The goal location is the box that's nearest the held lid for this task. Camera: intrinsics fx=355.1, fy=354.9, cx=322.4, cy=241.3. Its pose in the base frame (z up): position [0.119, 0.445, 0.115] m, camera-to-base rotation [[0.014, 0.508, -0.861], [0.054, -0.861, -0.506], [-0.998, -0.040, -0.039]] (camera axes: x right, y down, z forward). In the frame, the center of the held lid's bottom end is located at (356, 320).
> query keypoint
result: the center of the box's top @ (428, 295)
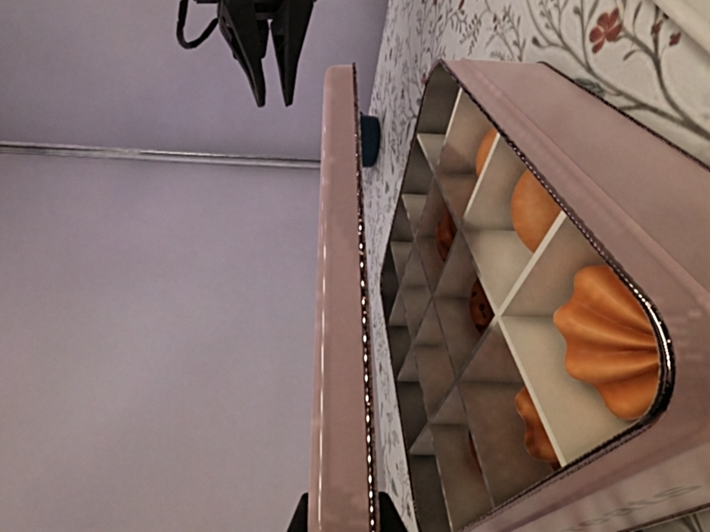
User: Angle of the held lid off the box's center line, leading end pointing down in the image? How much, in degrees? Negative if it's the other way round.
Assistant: -2
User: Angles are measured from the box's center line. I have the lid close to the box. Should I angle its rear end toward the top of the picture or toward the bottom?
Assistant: Top
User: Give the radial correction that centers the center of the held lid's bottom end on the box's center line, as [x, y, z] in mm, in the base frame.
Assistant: [-3.5, 15.2, 0.0]
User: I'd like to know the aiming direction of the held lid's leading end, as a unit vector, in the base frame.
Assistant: [0.06, 0.09, -0.99]
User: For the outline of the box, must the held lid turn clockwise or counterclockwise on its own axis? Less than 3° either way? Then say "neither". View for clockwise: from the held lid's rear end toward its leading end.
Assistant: counterclockwise
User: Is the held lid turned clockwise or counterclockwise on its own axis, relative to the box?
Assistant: clockwise
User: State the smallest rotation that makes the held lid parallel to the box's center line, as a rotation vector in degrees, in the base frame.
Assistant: [-5, 3, 0]
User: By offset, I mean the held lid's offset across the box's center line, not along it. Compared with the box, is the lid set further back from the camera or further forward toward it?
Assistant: Further back
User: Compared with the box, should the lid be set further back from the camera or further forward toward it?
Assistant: Further forward
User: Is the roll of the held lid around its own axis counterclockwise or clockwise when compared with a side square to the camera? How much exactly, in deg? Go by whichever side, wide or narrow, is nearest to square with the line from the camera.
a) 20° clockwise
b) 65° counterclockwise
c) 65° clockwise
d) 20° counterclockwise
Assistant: d
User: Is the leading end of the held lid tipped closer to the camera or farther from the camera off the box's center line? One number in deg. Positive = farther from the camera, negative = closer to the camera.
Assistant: -6
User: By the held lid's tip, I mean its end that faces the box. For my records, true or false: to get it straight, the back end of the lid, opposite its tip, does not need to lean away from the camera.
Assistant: True
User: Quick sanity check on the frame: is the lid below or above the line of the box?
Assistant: Below
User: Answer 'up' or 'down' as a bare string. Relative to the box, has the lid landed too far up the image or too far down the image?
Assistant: down
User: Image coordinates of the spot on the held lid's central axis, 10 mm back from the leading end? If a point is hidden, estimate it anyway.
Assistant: (337, 320)
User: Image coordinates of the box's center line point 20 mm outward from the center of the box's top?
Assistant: (389, 294)
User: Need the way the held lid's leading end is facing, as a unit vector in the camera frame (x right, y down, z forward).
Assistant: [1.00, -0.01, -0.06]
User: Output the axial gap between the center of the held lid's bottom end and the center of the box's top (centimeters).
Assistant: 3.55 cm
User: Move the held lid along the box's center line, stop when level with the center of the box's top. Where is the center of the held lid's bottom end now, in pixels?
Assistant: (424, 322)
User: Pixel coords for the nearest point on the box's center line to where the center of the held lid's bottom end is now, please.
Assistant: (359, 293)
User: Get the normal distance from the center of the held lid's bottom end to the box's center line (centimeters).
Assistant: 1.56 cm
